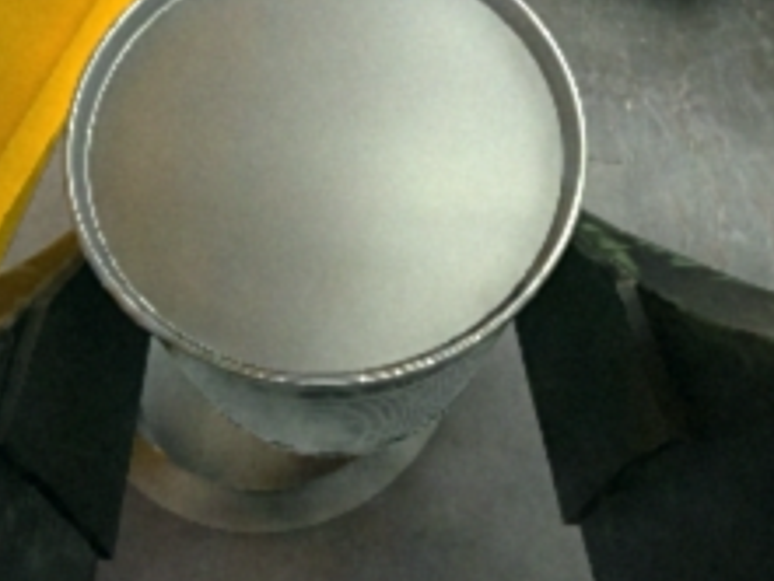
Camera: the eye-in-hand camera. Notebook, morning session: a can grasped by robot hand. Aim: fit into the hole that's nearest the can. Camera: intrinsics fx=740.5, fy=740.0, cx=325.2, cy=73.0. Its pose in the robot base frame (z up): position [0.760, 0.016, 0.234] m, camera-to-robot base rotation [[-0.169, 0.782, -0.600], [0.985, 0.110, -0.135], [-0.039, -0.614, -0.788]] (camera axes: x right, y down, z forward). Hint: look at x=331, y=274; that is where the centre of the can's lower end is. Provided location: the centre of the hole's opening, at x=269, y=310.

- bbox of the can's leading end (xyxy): [168, 131, 496, 455]
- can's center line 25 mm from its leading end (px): x=329, y=227
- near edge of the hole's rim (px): x=295, y=485
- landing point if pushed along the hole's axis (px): x=334, y=308
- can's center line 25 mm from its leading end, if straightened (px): x=326, y=217
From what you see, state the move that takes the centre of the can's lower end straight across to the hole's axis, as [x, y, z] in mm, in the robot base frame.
[2.7, -14.3, 0.0]
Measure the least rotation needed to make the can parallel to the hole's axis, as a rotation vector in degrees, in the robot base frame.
[2, -4, 0]
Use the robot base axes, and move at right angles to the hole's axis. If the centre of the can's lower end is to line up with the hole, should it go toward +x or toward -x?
+x
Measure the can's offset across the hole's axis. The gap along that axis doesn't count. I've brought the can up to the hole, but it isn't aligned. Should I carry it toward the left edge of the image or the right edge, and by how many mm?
The left edge, 14.3 mm
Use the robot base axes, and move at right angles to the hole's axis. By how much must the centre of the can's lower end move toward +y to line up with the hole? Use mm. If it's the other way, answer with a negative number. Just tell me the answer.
-14.3
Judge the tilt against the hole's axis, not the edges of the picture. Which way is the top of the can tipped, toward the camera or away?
toward
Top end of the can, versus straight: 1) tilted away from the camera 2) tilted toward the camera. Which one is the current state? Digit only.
2
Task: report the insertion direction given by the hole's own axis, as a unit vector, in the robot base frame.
[0.00, 0.00, -1.00]
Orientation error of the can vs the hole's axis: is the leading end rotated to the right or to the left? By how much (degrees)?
0°
